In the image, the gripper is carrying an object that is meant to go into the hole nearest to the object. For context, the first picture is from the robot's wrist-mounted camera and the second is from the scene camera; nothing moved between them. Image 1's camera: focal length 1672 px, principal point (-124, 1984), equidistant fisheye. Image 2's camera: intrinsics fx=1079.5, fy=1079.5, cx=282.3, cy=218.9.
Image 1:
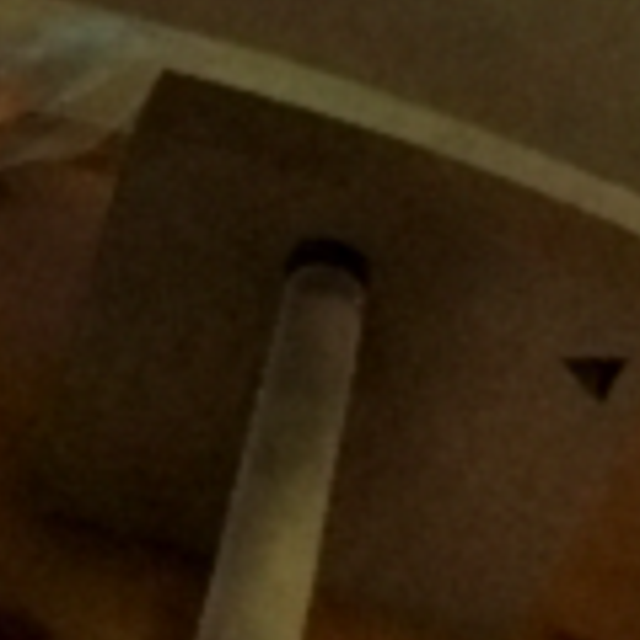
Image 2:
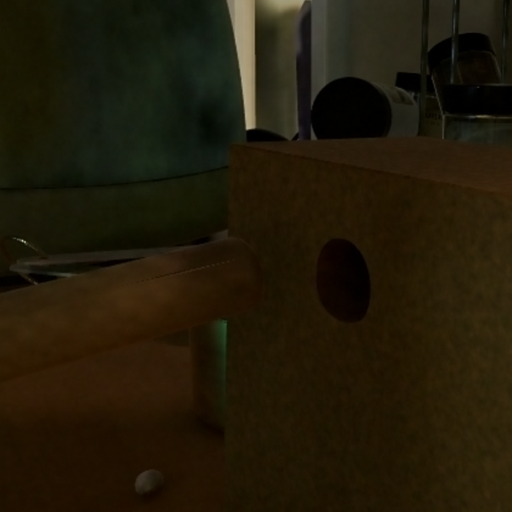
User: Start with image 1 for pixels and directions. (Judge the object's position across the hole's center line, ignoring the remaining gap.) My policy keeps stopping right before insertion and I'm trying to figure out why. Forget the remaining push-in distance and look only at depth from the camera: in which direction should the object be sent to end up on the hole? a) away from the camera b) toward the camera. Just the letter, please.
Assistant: a
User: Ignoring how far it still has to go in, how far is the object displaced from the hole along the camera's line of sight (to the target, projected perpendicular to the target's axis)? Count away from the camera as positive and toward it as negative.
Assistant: -3.0 mm
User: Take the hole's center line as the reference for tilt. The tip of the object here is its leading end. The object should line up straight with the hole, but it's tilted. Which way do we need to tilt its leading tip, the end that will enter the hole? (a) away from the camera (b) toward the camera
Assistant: a
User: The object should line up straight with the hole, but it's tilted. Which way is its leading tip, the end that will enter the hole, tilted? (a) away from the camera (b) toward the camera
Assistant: b
